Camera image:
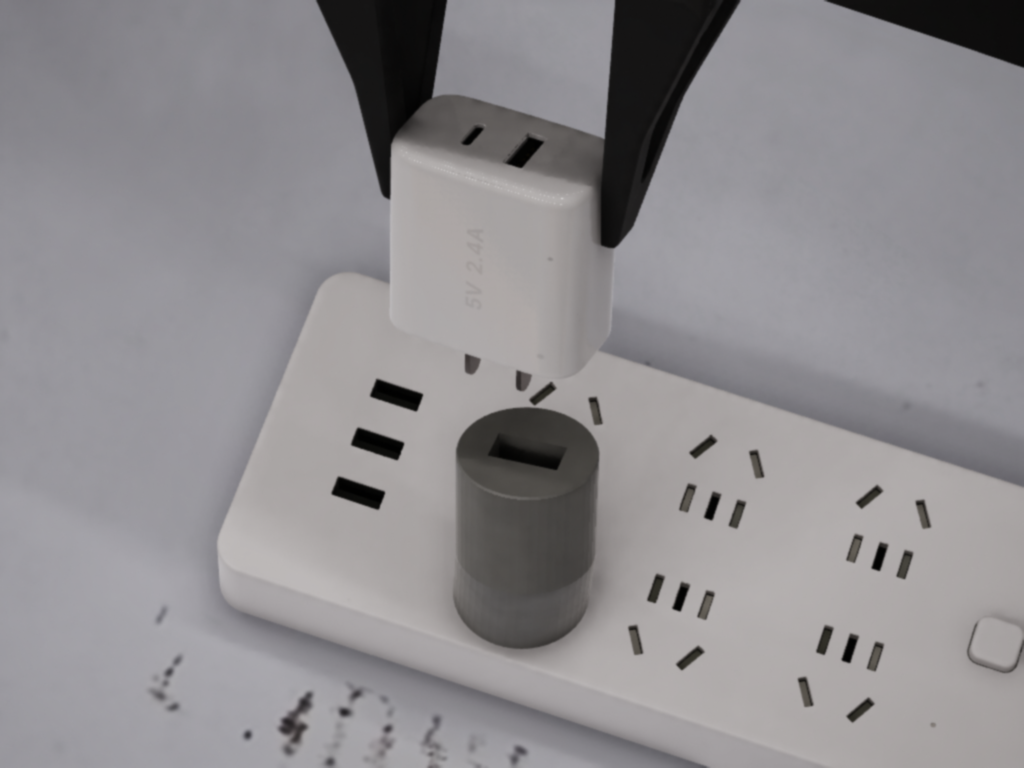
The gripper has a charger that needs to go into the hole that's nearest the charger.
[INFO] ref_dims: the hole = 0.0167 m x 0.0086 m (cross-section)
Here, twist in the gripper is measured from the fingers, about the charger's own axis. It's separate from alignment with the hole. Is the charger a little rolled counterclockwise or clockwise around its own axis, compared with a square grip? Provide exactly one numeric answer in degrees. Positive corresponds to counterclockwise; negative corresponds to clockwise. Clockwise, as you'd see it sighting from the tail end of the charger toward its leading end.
-8
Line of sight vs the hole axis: 50°
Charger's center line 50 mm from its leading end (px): (503, 204)
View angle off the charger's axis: 51°
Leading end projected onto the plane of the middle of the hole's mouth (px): (497, 429)
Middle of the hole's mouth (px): (527, 451)
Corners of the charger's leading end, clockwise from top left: (475, 364), (531, 383), (521, 395), (465, 377)

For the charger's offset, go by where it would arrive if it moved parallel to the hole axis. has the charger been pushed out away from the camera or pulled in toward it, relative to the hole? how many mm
pushed out away from the camera, 7.8 mm

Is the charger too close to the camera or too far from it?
Too far
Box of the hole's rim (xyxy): [487, 433, 567, 470]
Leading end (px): (498, 380)

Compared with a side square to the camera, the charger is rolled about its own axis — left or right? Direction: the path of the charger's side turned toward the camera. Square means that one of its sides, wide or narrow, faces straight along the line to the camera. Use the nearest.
Left
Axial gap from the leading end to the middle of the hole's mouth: 14.7 mm

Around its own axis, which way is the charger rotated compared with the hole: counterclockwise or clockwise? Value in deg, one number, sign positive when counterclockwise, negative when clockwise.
-9

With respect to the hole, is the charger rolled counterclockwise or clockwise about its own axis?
Clockwise
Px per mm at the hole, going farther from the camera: 2.8
